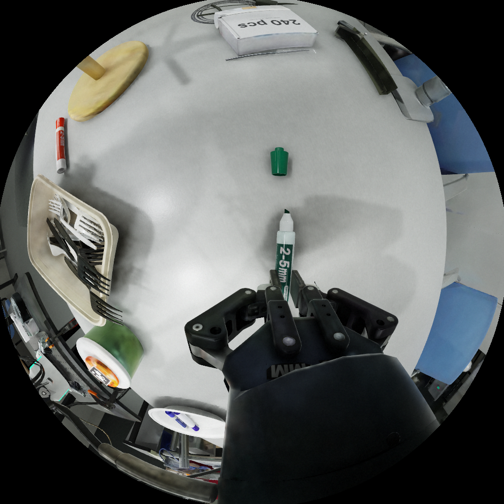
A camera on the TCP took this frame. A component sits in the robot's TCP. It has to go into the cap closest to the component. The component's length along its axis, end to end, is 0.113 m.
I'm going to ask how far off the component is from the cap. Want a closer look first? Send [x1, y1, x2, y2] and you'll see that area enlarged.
[240, 150, 340, 250]
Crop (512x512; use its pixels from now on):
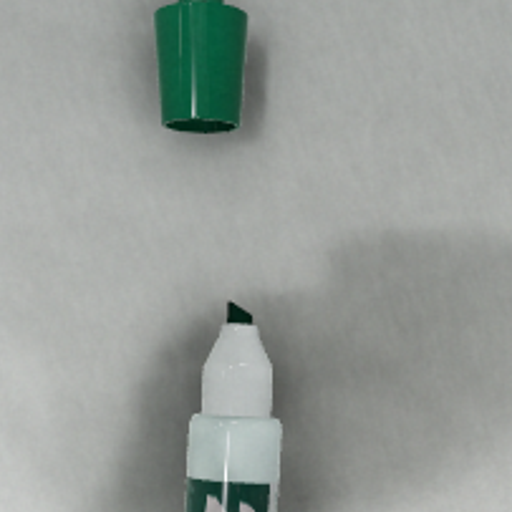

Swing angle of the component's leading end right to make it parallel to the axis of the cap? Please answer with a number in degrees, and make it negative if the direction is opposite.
0

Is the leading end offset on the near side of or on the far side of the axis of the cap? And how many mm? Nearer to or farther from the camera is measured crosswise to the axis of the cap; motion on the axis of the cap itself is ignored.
Can't tell exactly from this view: somewhere between 13.0 mm to the near side and 2.0 mm to the near side. A closer look or another angle would help.

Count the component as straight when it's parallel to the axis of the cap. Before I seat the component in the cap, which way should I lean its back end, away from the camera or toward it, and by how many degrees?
Away from the camera, by 7 degrees.

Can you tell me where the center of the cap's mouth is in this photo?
(200, 126)

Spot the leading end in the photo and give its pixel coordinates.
(235, 300)

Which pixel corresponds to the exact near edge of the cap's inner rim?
(200, 119)

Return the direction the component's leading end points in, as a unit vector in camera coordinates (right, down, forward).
[0.04, -0.99, -0.13]

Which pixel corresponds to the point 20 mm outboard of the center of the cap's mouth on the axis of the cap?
(199, 227)

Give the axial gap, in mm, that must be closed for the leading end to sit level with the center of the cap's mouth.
34.1 mm

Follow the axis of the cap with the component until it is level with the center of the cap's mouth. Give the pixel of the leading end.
(238, 122)

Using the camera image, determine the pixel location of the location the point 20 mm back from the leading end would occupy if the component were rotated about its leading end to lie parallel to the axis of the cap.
(231, 406)
